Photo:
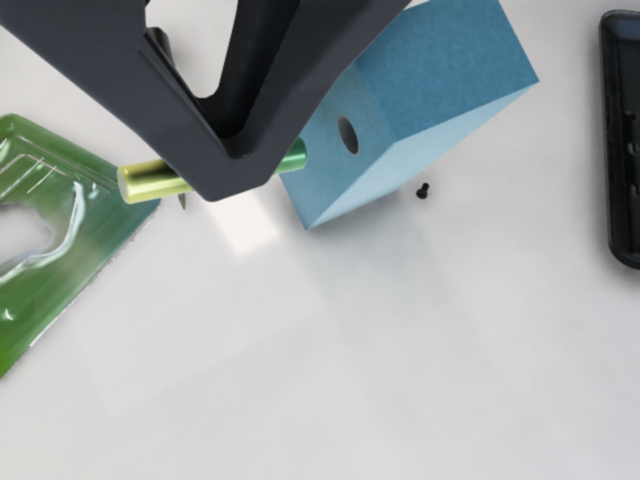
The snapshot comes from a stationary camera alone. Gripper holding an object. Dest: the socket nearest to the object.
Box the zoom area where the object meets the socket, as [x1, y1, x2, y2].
[270, 100, 400, 230]
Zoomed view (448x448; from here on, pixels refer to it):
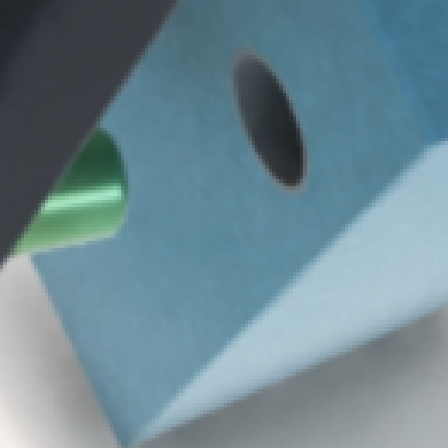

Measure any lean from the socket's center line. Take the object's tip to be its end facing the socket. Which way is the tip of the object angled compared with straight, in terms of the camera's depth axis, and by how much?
Away from the camera, 11°

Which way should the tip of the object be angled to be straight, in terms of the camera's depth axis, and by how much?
Toward the camera, 11°

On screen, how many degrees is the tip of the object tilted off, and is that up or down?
10°, down

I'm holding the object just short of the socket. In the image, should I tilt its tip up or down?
Up

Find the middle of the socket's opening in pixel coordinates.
[269, 121]

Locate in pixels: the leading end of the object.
[112, 176]

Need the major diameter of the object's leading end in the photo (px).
118 px

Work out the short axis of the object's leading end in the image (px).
54 px

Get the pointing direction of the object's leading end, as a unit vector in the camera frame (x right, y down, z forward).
[0.86, -0.23, 0.46]

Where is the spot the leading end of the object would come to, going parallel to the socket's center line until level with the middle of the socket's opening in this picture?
[266, 113]
